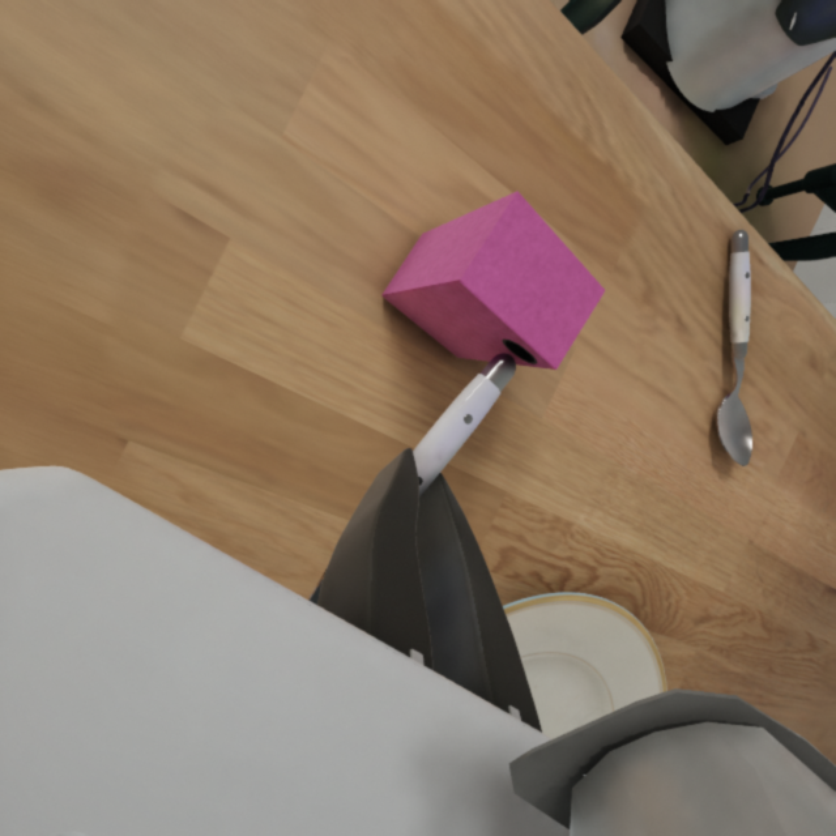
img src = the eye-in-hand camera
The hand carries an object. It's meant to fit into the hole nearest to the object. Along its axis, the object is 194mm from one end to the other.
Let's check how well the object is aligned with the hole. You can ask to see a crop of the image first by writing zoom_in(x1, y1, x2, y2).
zoom_in(410, 340, 560, 490)
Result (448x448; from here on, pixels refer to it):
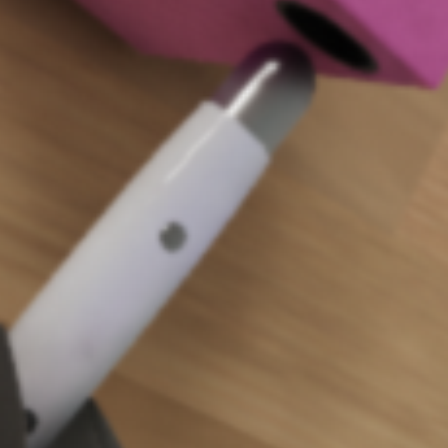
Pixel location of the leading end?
[301, 50]
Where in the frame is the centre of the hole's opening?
[327, 36]
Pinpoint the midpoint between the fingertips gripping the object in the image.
[4, 402]
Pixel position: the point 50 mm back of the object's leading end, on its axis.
[83, 320]
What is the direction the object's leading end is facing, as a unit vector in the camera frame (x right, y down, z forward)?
[0.63, -0.77, 0.10]
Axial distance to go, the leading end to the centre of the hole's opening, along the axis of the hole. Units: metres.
0.0014 m
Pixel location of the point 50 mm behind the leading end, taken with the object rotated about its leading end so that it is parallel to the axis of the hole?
[116, 344]
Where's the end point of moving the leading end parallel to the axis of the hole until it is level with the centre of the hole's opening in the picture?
[306, 42]
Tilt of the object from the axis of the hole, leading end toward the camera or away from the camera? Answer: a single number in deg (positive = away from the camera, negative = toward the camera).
2
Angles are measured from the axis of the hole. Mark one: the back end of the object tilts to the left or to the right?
left
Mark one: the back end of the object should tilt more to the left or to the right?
right
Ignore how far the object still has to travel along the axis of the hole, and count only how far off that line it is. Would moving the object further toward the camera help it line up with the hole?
Yes
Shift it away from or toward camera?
Toward
